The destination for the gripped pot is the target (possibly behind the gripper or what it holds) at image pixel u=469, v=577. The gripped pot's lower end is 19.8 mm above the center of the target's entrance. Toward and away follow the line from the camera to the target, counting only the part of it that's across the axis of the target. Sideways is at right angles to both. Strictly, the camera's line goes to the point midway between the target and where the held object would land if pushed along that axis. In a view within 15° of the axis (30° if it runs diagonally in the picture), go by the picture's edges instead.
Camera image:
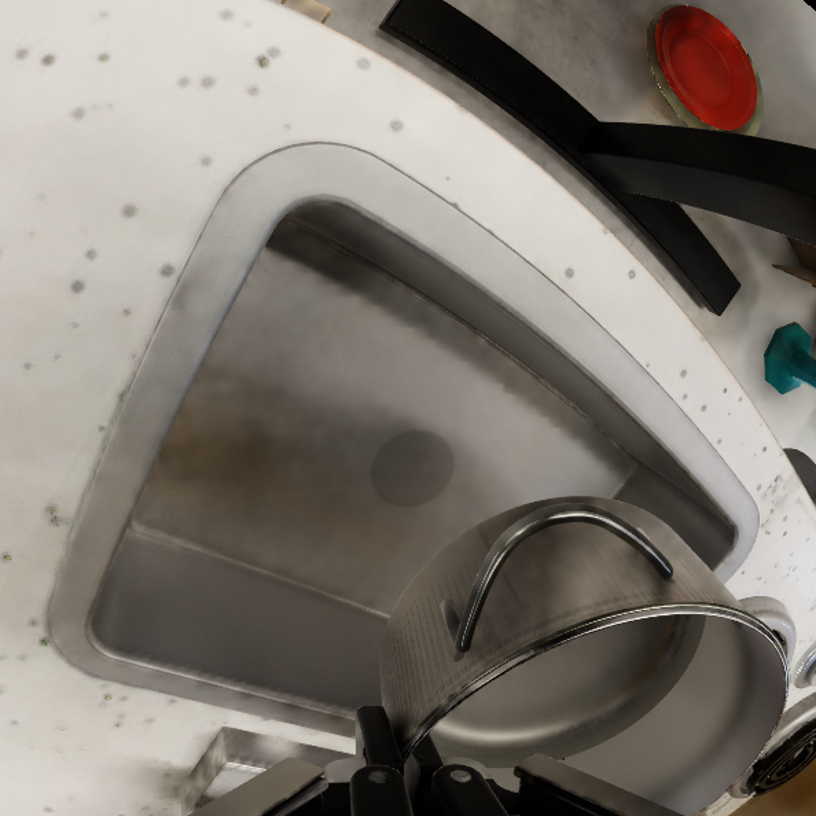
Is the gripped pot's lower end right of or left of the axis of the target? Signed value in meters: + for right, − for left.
0.012
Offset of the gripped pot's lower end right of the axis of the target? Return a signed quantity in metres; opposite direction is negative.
0.012
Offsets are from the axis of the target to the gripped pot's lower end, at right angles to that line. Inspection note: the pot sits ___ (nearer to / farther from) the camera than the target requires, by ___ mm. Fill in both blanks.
Farther from, 22 mm
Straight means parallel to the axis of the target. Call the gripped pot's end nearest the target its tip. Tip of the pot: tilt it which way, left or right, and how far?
6° to the left
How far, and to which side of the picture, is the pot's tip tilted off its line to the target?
6° to the right
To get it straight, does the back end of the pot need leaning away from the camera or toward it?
Away from the camera
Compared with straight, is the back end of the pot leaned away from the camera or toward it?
Toward the camera
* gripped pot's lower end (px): (540, 631)
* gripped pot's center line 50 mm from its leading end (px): (587, 746)
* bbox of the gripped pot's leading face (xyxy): [396, 503, 670, 726]
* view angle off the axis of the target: 45°
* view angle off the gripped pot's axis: 48°
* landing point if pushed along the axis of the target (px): (518, 595)
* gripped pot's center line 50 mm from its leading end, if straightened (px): (605, 745)
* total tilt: 8°
